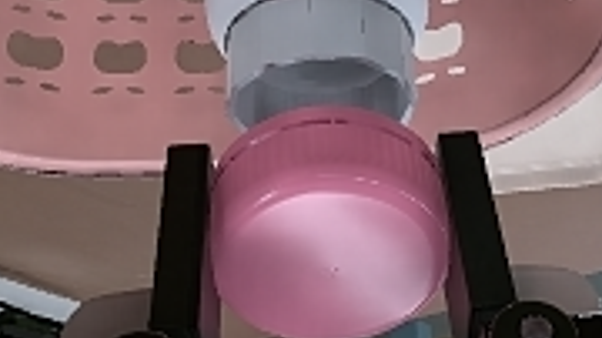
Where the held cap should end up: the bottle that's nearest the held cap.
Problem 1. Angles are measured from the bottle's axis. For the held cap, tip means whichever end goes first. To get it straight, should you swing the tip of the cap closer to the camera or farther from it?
closer
